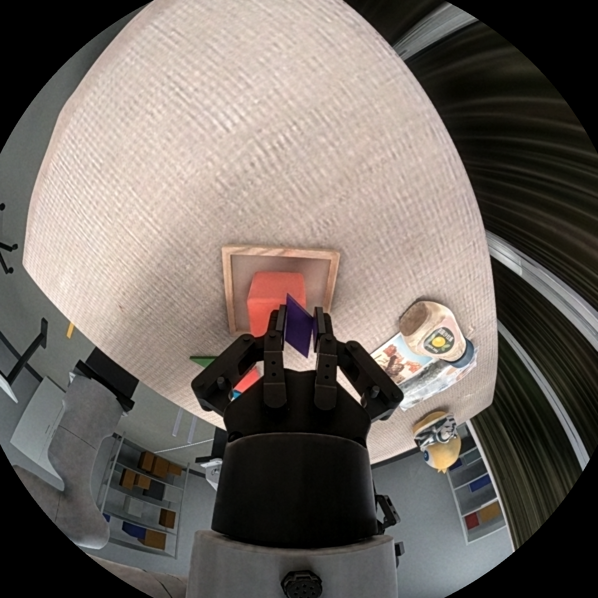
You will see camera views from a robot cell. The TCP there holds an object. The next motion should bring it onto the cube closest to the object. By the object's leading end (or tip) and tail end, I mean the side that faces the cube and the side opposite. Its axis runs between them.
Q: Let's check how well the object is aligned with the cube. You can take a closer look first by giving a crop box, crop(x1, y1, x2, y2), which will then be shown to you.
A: crop(230, 260, 400, 430)
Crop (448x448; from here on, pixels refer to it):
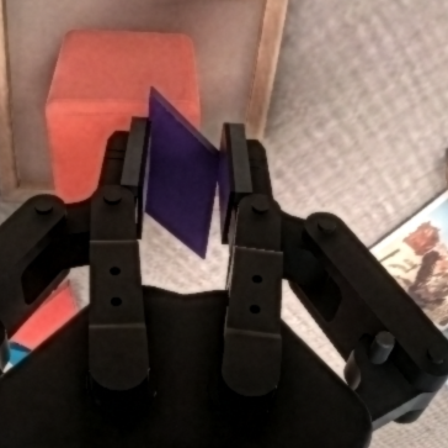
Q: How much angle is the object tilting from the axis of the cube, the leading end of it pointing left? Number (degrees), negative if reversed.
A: -3
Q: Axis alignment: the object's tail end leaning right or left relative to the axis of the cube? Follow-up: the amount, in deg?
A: Left, 3 degrees
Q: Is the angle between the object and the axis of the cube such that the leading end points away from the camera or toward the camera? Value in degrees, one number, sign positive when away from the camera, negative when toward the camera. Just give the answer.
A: 0
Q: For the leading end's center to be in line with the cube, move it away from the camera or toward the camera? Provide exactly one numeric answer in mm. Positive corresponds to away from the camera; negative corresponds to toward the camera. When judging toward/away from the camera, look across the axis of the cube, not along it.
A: -3.4
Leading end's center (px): [180, 176]
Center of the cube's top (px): [123, 166]
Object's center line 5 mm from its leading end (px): [180, 185]
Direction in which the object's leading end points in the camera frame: [0.01, -0.55, 0.83]
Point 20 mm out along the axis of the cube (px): [121, 204]
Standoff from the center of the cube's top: 2.1 mm
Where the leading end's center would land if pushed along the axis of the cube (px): [180, 173]
